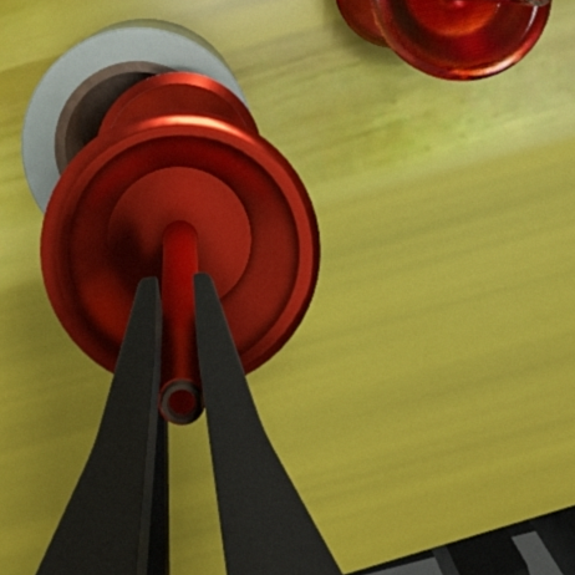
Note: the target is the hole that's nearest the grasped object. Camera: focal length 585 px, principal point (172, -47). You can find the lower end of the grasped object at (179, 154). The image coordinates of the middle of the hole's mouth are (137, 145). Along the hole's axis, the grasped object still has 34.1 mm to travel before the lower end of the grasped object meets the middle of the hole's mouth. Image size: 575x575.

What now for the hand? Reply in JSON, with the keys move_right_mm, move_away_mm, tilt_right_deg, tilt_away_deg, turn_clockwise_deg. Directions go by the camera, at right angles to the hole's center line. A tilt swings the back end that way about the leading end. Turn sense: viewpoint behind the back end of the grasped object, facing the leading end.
{"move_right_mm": -17.5, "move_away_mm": 9.1, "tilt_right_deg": -1, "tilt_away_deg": -1, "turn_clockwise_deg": 0}
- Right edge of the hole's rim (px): (210, 156)
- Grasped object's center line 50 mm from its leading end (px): (179, 209)
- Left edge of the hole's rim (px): (65, 134)
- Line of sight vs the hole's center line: 17°
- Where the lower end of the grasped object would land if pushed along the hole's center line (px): (179, 130)
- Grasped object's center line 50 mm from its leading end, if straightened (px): (178, 205)
